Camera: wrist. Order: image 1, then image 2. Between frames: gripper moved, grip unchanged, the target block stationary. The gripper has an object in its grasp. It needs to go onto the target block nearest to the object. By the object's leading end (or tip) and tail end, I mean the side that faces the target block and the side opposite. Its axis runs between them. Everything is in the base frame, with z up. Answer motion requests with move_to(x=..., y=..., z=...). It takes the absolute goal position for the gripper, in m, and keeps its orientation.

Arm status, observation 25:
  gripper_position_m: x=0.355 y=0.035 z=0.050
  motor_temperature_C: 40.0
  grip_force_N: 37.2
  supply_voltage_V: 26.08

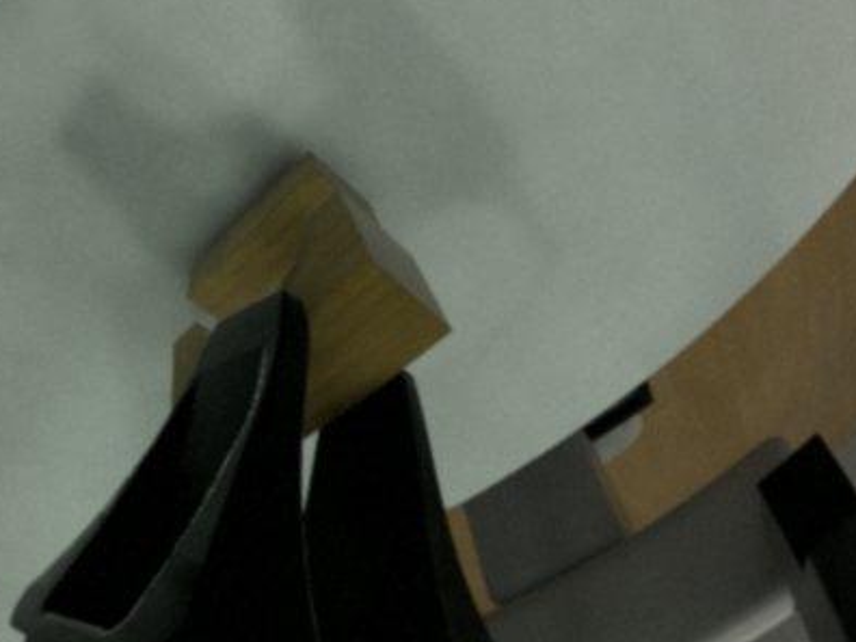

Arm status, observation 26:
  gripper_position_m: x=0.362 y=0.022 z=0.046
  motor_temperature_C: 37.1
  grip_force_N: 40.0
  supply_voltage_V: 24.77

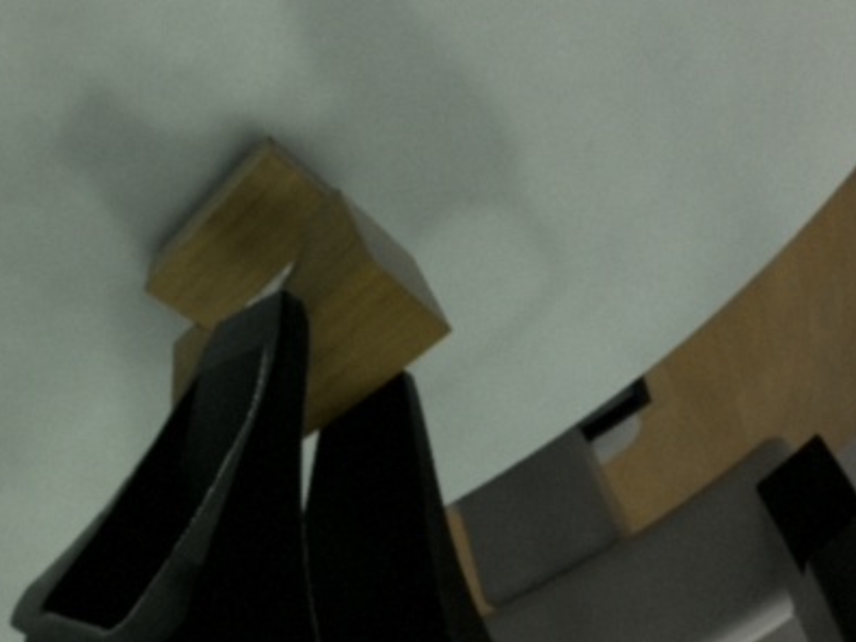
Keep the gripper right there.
move_to(x=0.362, y=0.022, z=0.046)

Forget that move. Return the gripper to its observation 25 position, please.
move_to(x=0.355, y=0.035, z=0.050)
